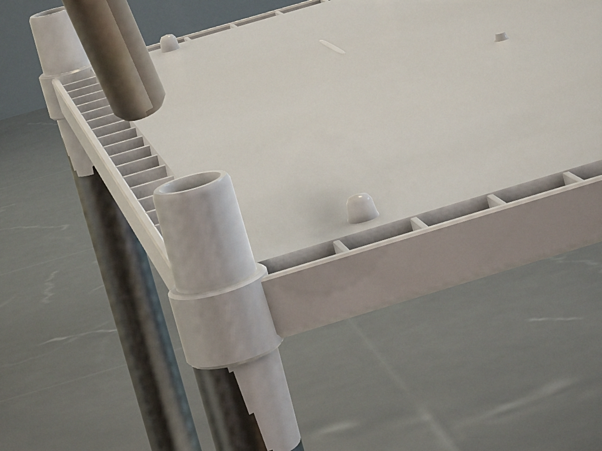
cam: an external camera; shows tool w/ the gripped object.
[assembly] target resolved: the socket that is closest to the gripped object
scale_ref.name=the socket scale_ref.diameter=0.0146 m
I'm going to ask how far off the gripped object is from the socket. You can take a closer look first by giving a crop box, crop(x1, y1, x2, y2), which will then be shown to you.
crop(0, 0, 340, 340)
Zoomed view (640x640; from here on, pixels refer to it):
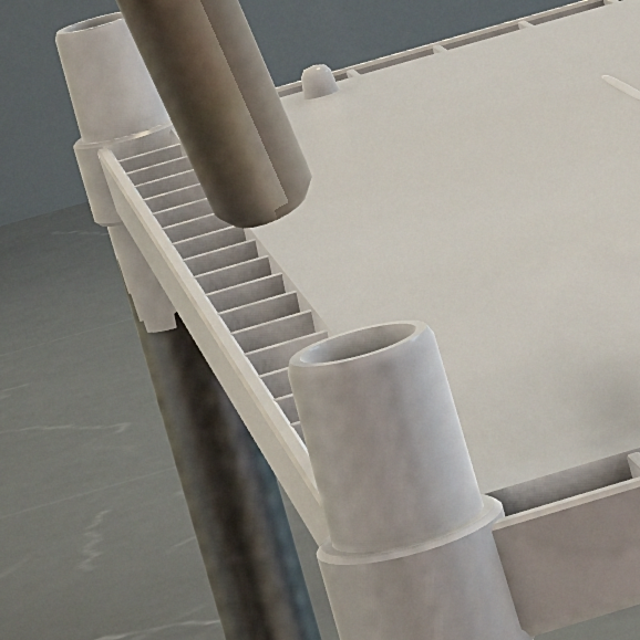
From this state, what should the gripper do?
Swing the gripped object's top 7° right and 11° away from the camera, pivoting on its lower end. Shift the gripped object 7 mm right and 5 mm toward the camera. Then slide it straight in.
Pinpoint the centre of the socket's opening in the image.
[358, 343]
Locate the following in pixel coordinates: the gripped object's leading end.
[268, 209]
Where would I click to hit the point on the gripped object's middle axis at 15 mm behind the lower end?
[227, 110]
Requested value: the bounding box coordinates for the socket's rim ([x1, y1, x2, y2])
[302, 324, 413, 362]
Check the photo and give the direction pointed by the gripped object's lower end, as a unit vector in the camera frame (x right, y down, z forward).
[0.33, 0.84, 0.42]
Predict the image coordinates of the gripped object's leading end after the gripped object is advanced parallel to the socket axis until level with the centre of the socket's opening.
[307, 349]
